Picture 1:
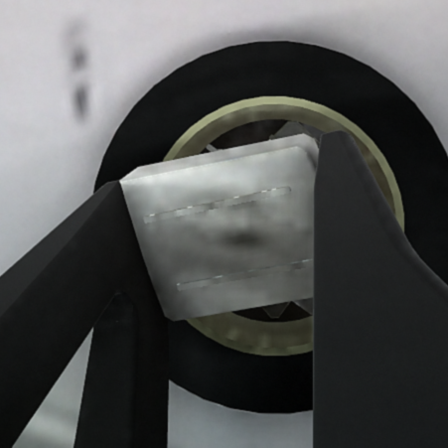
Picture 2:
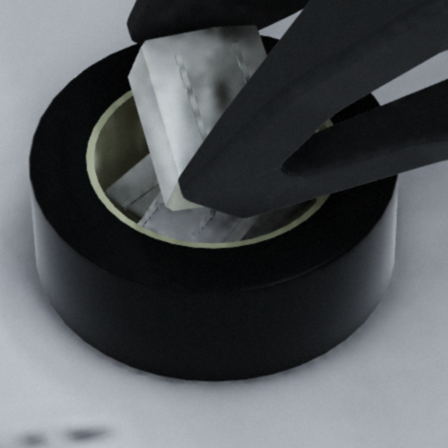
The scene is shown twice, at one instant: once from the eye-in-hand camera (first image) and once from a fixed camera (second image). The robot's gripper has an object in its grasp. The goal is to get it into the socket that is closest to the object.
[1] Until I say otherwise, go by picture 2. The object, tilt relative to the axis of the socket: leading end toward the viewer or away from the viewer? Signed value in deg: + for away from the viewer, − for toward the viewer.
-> +7

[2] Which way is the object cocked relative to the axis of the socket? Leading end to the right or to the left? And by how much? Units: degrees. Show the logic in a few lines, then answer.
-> Leading end at (203, 130)
10 mm back along its center line: (222, 91)
If it were straight, that would be at (202, 83)
The difference has a component of 19.8 px to the right
At about 6.71 px/mm, that's 19.8 / 6.71 = 3.0 mm
Its tail end leans asin(3.0 / 10) = 17° that way, so its leading end points to the left
Answer: 17° left

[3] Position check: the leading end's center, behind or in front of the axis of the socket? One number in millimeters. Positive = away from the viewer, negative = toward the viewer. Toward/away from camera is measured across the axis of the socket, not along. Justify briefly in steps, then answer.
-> Leading end at (203, 130), socket at (214, 154)
Gap along the axis ≈ 8.7 mm
Pushed straight in, it lands at (204, 171)
Its miss has a component of 16.1 px toward the viewer
Scale that way ≈ 4.62 px/mm
Offset = 16.1 / 4.62 = 3.5 mm
Answer: -3.5
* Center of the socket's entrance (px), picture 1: (274, 224)
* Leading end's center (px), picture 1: (249, 214)
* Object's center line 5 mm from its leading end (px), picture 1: (242, 226)
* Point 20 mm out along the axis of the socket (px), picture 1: (273, 231)
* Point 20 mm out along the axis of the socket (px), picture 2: (212, 60)
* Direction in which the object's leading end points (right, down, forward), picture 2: [-0.31, 0.57, 0.76]
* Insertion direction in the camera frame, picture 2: [-0.02, 0.69, 0.73]
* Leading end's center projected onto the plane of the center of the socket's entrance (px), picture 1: (251, 213)

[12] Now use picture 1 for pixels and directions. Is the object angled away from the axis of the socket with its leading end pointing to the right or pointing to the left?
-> Right

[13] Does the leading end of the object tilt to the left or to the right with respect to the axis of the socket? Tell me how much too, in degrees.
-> 8° right

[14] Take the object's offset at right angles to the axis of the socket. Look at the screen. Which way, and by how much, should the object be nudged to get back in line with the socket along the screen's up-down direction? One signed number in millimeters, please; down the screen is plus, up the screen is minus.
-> +1.8 mm
